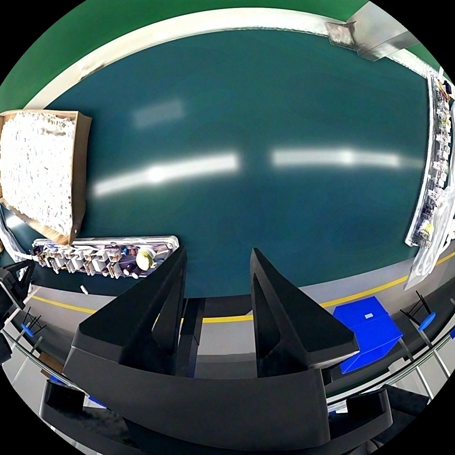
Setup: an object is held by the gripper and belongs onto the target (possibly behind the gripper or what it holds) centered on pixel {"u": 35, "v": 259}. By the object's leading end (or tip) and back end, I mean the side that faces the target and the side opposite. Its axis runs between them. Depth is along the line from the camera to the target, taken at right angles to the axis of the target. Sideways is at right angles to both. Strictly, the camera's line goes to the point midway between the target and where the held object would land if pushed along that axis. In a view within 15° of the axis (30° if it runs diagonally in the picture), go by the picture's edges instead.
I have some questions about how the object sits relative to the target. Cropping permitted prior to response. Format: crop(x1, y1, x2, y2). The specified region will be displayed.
crop(0, 220, 100, 320)
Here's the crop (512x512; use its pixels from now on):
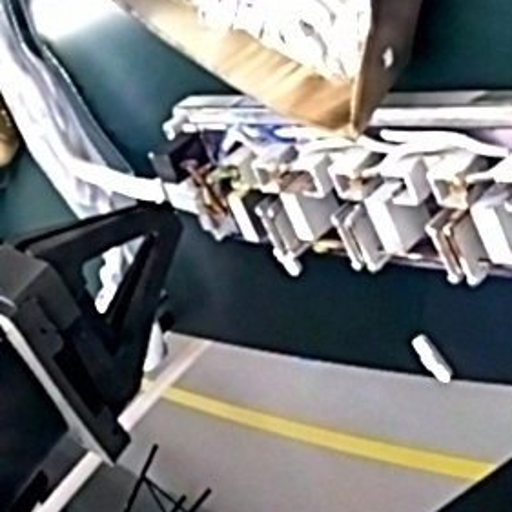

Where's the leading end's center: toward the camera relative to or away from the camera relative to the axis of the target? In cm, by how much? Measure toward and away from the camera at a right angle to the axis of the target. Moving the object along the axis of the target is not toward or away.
Hard to tell from this view: probably between 0.30 cm toward and 0.70 cm away. I'd look again from closer, or from another side.

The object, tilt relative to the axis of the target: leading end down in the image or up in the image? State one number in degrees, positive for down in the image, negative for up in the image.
1

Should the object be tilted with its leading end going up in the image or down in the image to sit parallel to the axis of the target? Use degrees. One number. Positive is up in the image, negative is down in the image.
1

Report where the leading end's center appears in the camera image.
(168, 201)

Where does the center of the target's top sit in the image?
(180, 203)

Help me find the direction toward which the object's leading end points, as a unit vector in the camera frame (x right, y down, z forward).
[0.02, -0.38, 0.92]

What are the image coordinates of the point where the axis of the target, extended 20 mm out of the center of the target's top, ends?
(149, 228)

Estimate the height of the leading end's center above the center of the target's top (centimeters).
0.45

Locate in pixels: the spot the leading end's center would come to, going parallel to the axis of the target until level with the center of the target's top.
(175, 195)

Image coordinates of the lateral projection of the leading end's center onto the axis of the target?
(173, 208)
